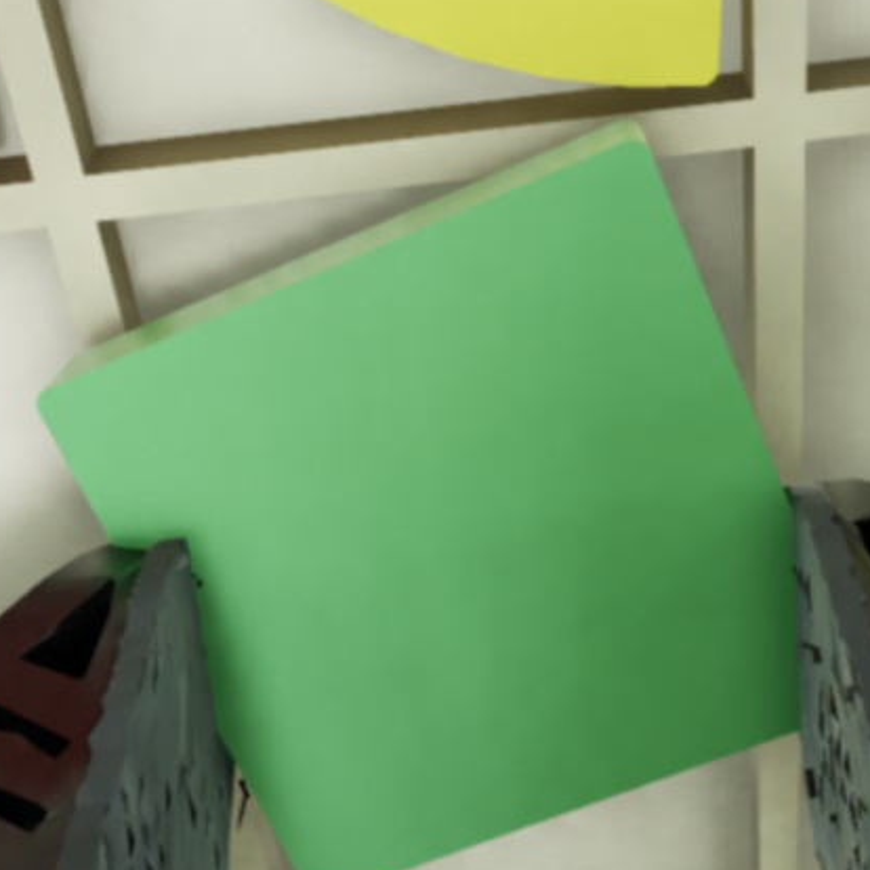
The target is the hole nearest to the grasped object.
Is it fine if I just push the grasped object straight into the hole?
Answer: Not yet. Tilt the grasped object's back end 2.5 degrees right and 13.2 degrees to the far side, pivoting on its leading end. Turn it 17.5 degrees clockwise, as seen from its back end. Then push it straight in.

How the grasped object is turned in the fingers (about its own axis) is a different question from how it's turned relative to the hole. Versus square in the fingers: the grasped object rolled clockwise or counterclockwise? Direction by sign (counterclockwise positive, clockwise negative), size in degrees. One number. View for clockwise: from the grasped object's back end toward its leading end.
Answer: 18.1
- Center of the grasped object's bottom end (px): [466, 511]
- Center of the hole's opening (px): [458, 454]
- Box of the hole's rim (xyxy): [91, 143, 760, 703]
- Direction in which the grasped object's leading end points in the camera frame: [0.02, -0.37, 0.93]
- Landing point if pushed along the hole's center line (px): [463, 444]
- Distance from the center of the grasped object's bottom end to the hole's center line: 0.6 mm
